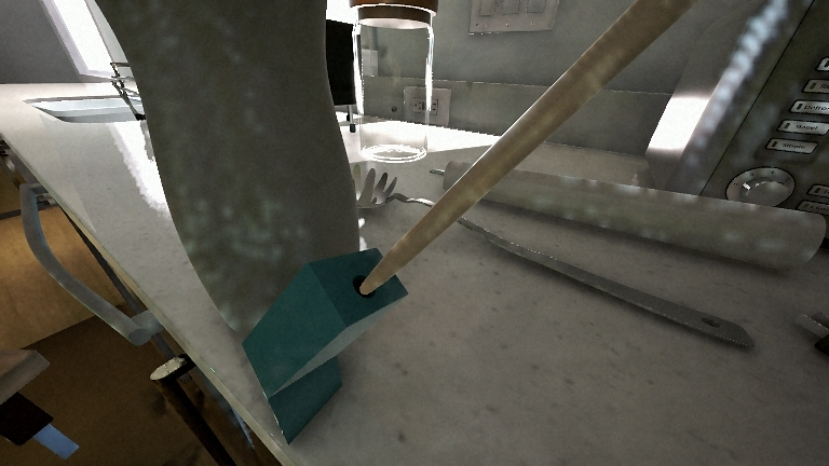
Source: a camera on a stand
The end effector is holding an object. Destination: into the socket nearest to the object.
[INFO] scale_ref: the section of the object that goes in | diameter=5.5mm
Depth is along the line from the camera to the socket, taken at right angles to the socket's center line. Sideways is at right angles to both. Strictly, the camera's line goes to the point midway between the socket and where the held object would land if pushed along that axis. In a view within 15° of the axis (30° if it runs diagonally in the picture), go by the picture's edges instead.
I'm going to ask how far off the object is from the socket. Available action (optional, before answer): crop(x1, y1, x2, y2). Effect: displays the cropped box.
crop(280, 230, 450, 400)
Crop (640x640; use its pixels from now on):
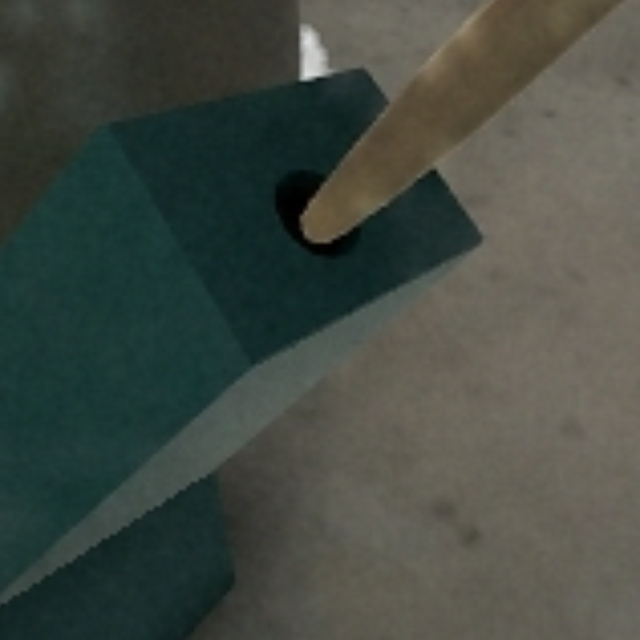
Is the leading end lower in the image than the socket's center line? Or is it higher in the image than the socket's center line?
lower
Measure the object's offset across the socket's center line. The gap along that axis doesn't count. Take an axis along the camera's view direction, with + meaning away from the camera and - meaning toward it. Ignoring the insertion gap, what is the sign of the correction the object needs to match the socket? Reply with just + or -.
+
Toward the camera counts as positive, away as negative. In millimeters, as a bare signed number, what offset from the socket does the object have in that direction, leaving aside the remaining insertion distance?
10.1
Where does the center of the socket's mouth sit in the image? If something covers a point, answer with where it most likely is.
(318, 212)
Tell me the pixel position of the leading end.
(312, 232)
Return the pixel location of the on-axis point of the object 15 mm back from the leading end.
(452, 97)
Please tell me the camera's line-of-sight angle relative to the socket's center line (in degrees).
49.0°
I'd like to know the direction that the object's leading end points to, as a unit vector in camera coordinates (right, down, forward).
[-0.65, 0.63, 0.43]
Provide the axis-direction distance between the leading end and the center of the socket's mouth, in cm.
0.72 cm
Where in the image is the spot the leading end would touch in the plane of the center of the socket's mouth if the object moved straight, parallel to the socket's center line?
(254, 287)
